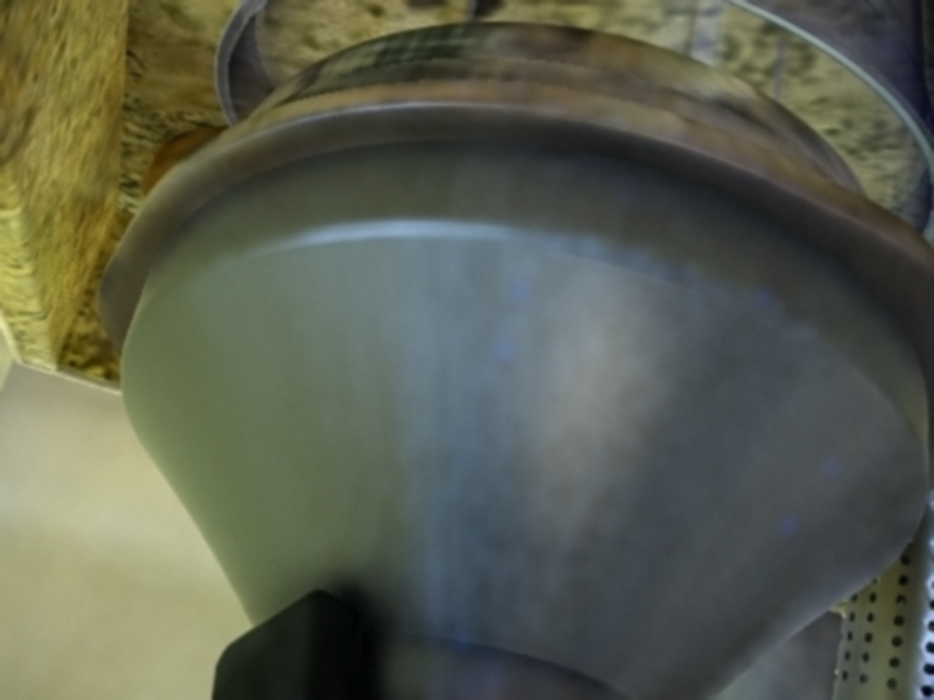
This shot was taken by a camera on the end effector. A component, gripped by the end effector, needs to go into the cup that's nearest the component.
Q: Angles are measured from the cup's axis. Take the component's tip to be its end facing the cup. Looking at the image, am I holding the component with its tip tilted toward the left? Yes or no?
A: Yes
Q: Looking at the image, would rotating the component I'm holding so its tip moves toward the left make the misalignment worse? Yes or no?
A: Yes
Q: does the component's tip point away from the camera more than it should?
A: yes
